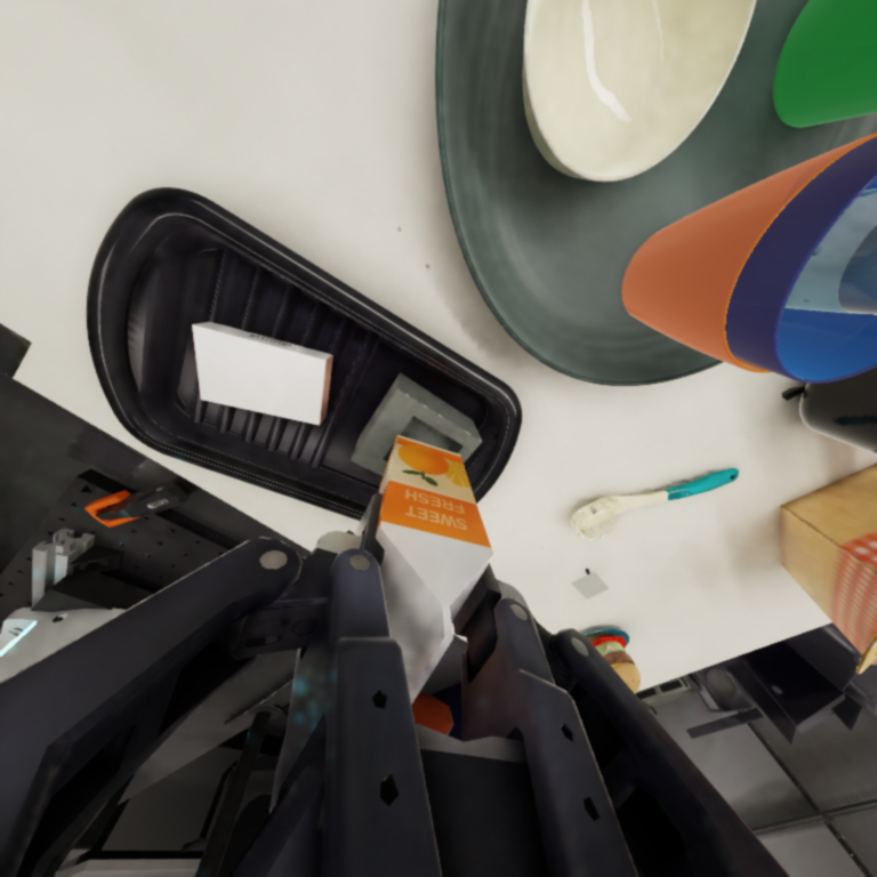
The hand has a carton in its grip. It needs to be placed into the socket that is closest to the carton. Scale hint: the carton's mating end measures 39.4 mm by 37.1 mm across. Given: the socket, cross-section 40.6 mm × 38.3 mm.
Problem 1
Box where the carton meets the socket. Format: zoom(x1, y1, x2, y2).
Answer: zoom(230, 270, 650, 690)
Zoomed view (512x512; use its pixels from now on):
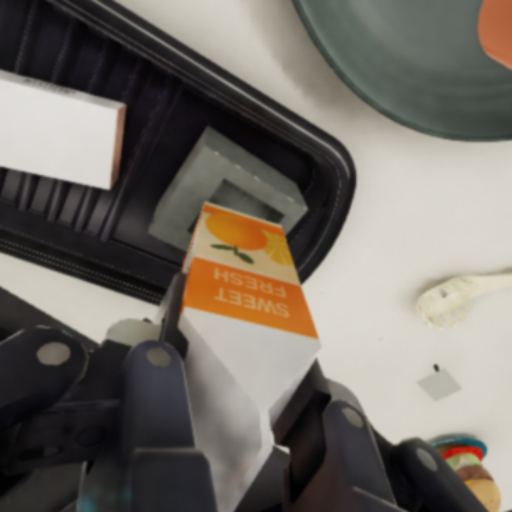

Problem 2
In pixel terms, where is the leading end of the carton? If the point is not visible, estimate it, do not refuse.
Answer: x=231, y=245

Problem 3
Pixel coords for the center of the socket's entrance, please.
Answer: x=235, y=223

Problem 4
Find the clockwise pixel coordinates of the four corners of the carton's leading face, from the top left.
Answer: x=204, y=200, x=281, y=225, x=255, y=284, x=182, y=264

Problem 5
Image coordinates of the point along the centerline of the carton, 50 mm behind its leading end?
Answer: x=231, y=316

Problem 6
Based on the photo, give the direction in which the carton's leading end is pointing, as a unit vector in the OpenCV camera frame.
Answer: [-0.07, -0.40, 0.92]

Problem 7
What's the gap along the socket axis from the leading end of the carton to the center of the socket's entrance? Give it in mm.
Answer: 20.2 mm

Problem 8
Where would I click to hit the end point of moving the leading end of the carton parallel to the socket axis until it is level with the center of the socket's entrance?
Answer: x=230, y=223

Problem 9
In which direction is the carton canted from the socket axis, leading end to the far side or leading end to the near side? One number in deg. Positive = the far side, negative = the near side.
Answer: +5

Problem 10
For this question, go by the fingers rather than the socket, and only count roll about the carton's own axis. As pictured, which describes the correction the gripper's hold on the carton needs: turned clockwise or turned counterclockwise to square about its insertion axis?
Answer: It needs to be turned clockwise.

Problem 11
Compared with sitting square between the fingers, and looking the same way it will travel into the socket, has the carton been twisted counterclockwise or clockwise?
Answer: counterclockwise

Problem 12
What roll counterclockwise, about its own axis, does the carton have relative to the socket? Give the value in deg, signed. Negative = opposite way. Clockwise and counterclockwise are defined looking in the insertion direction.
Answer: +14

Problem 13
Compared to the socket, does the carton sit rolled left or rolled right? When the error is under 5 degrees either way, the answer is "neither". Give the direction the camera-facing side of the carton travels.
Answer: left
